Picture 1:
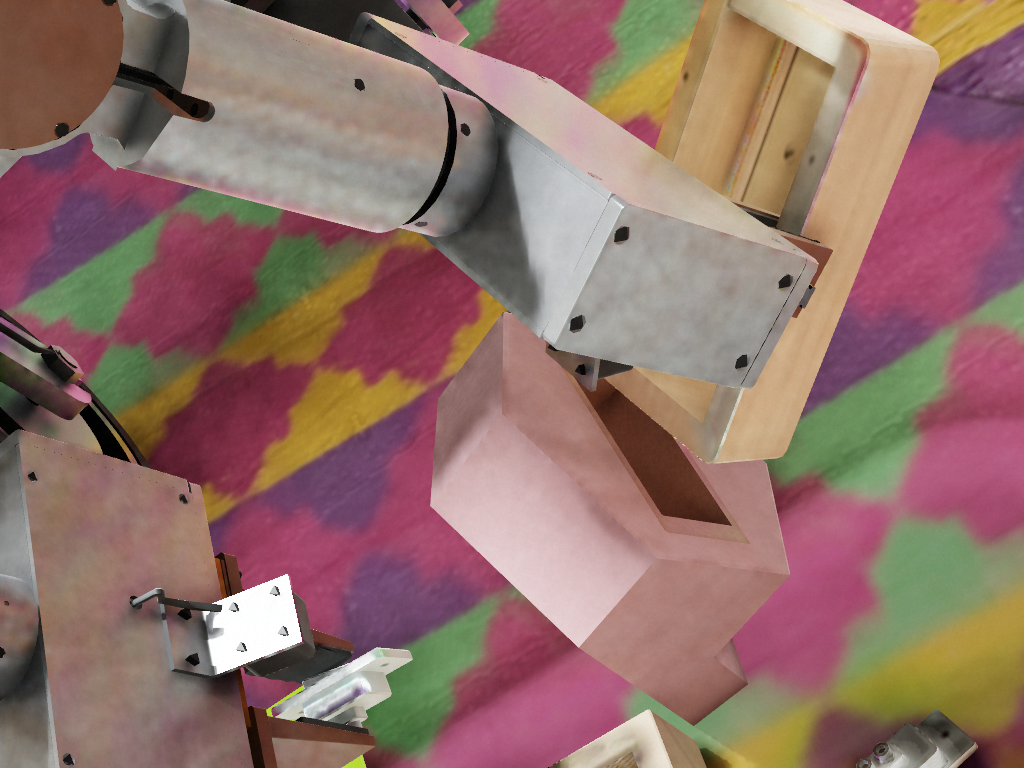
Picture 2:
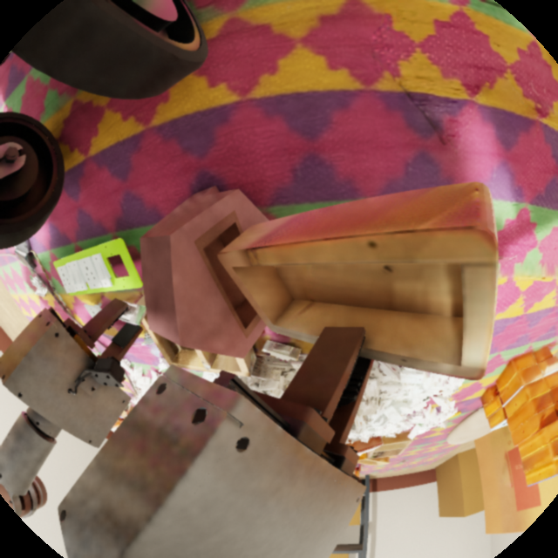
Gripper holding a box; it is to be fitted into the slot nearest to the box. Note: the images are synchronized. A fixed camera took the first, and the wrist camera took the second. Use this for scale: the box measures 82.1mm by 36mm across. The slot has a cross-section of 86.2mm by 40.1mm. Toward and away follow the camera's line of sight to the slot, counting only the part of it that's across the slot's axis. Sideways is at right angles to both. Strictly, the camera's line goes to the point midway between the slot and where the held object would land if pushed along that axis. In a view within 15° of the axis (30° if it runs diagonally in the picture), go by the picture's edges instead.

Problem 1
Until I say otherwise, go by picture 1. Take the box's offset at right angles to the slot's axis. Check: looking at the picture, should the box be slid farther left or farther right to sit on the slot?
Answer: Farther left

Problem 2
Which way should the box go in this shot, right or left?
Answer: It should go left.

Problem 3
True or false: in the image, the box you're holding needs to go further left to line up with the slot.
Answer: True

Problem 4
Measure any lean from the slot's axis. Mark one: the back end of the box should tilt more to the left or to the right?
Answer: right

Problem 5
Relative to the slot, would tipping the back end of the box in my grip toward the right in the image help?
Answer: Yes

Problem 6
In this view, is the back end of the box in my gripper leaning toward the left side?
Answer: Yes

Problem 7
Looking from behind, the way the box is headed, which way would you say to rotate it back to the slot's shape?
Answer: Clockwise.

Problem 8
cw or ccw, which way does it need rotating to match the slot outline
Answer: cw

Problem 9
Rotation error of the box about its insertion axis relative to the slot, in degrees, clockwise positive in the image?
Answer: -2
